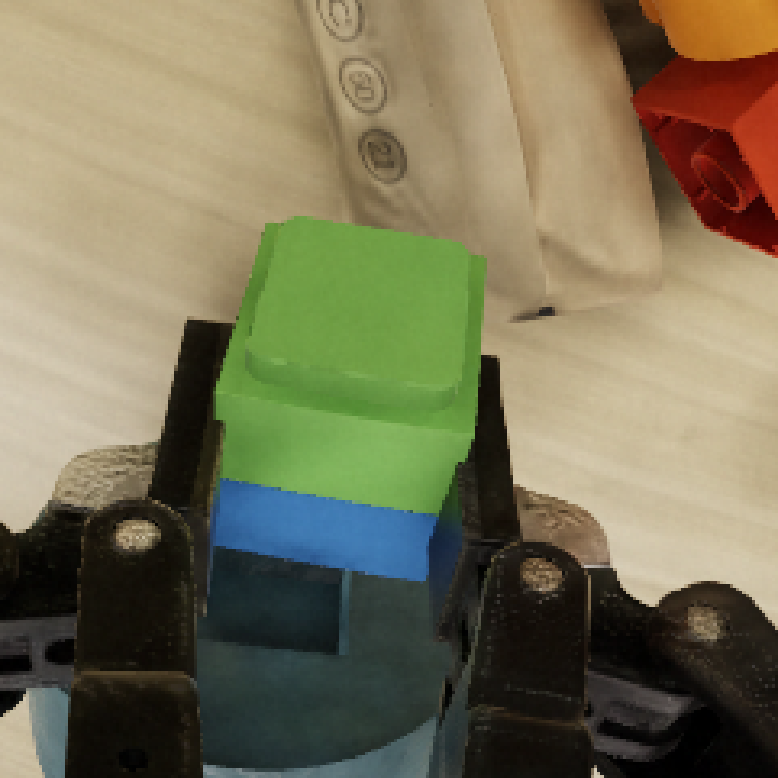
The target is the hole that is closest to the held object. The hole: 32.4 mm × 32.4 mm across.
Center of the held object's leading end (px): (336, 480)
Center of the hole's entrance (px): (254, 574)
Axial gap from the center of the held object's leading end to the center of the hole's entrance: 23.2 mm
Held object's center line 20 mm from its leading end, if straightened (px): (351, 378)
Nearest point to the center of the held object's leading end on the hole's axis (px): (264, 474)
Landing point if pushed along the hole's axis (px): (320, 579)
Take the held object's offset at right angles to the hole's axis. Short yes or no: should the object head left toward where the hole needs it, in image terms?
Yes
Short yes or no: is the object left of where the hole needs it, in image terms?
No
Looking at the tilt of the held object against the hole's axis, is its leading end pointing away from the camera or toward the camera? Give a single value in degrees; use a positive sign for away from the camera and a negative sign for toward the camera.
16
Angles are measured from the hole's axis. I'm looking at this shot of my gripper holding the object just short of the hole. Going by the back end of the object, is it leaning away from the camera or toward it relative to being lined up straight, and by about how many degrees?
Toward the camera, 16°
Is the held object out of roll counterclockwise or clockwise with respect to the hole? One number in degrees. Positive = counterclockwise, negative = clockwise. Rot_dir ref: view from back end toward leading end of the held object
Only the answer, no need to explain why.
-5
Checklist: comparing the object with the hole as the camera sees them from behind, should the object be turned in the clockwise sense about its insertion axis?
No
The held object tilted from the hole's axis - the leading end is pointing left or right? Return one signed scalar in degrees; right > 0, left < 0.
0
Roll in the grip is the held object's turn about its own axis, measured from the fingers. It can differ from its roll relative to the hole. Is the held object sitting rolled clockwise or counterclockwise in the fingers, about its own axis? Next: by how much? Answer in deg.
5° clockwise
